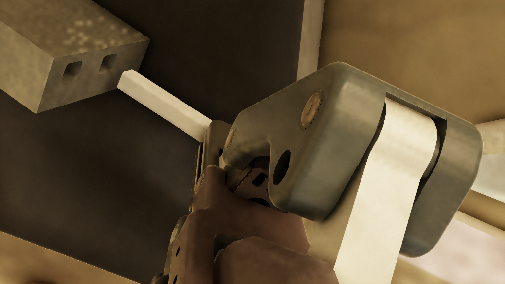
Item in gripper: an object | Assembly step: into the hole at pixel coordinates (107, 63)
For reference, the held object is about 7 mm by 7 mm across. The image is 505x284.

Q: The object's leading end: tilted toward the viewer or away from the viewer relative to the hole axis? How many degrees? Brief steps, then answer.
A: Leading end at (125, 78)
30 mm back along its center line: (192, 122)
If it were straight, that would be at (190, 123)
The difference has a component of 1.2 px away from the viewer
At about 0.82 px/mm, that's 1.2 / 0.82 = 1.5 mm
Its rear end leans asin(1.5 / 30) = 3° that way, so its leading end points toward the viewer
So: toward, 3°
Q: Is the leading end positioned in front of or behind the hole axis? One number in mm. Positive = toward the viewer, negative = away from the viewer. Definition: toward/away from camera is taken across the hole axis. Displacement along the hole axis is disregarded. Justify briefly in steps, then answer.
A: Leading end at (125, 78), hole at (107, 63)
Gap along the axis ≈ 5.5 mm
Pushed straight in, it lands at (113, 70)
Its miss has a component of 8.6 px away from the viewer
Scale that way ≈ 1.34 px/mm
Offset = 8.6 / 1.34 = 6.4 mm
So: -6.4
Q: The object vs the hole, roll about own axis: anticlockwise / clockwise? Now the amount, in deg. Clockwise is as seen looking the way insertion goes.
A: clockwise, 2°
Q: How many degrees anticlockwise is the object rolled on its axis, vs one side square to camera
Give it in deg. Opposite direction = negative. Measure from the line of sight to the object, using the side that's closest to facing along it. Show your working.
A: Across its leading end, its midline runs from (121, 86) to (128, 70)
Square to the camera, that would run from (119, 86) to (130, 70)
So it's rolled about 27° anticlockwise
So: 27
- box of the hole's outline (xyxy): [97, 53, 117, 74]
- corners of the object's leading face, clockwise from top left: (122, 71), (133, 68), (126, 84), (116, 88)
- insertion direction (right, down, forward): [-0.82, -0.55, 0.17]
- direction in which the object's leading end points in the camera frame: [-0.83, -0.54, 0.12]
